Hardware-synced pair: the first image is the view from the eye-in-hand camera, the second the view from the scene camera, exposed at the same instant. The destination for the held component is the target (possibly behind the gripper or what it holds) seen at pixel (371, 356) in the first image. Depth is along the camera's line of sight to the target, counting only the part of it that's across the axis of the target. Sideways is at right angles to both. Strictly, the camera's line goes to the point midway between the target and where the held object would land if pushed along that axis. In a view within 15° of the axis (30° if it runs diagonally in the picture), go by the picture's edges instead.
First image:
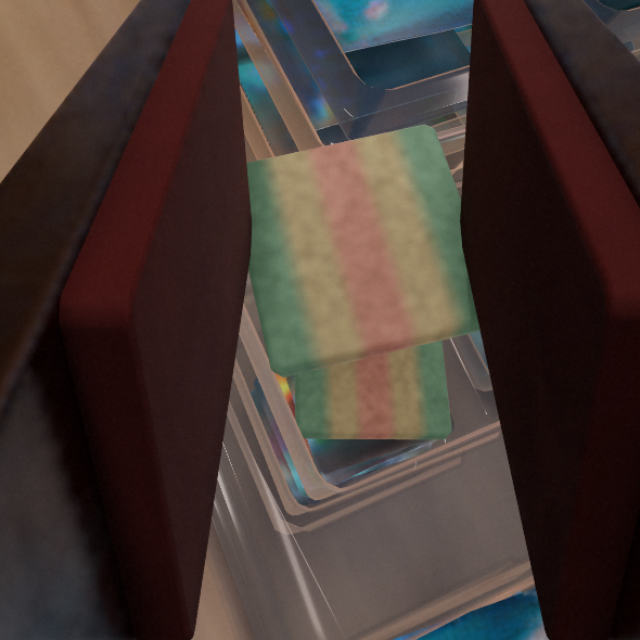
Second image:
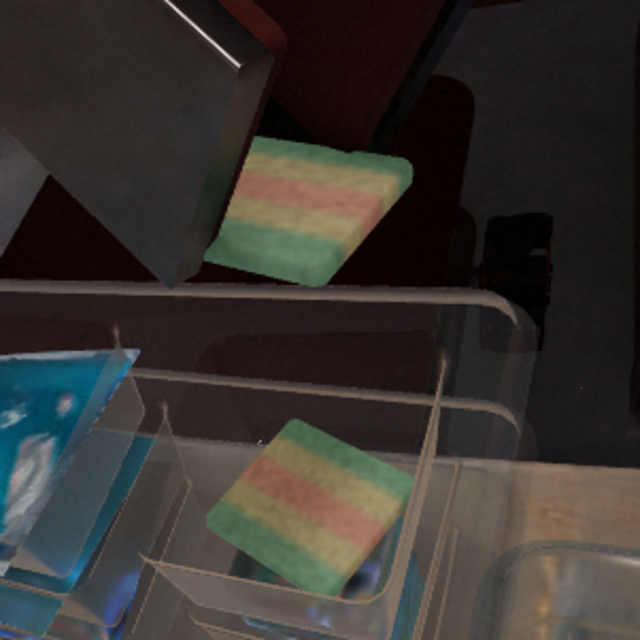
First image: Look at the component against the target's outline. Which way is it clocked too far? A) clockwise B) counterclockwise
B
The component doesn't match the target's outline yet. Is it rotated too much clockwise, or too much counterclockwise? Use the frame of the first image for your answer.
It's rotated too much counterclockwise.
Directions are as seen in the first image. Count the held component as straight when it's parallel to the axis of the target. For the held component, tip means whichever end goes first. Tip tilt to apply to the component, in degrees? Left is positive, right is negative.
+11°
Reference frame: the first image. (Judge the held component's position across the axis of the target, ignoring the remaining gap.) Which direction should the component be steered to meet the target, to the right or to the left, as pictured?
It should be steered to the right.
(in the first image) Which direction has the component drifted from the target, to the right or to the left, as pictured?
It has drifted to the left.
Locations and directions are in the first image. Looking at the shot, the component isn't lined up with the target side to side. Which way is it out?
Left
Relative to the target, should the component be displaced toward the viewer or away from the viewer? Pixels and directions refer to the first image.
Away from the viewer
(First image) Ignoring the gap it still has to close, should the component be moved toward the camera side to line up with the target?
No
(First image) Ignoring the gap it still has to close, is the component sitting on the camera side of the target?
Yes
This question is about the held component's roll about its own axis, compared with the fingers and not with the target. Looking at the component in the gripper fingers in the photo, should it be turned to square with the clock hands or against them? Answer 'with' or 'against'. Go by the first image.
with
